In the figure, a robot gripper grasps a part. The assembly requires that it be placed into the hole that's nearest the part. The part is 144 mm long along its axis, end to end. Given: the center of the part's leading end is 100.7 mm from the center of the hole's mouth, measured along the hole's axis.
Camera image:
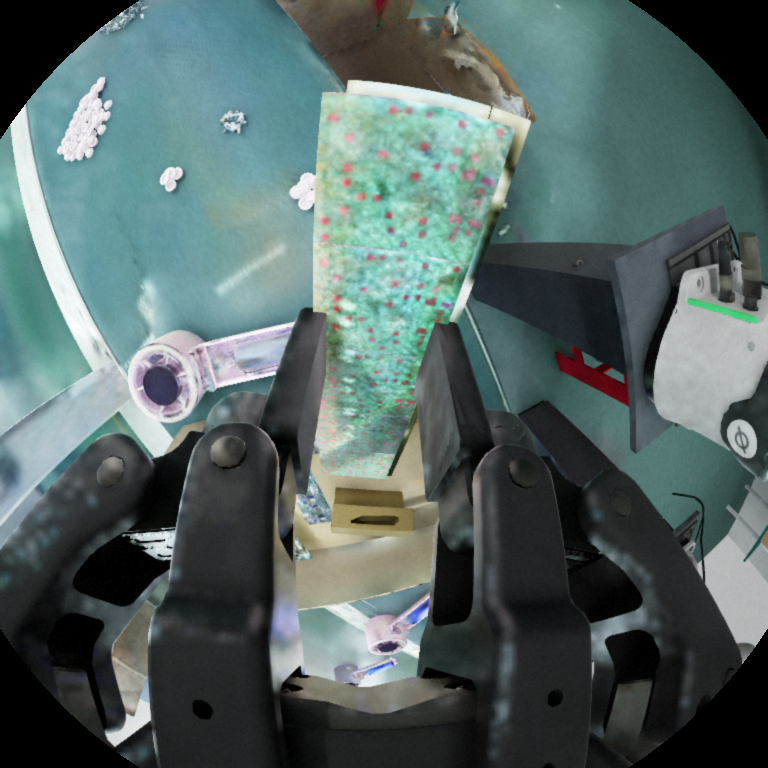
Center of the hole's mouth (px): (374, 519)
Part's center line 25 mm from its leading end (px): (360, 451)
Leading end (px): (356, 473)
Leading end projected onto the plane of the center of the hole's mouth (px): (349, 517)
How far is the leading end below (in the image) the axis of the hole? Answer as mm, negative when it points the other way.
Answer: -1.0
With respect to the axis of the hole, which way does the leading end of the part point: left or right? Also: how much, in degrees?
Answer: 0°
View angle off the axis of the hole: 14°
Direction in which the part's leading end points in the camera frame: [-0.14, 0.61, 0.78]
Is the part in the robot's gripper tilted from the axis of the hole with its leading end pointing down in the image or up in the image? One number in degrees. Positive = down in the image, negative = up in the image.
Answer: 1
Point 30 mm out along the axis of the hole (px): (379, 511)
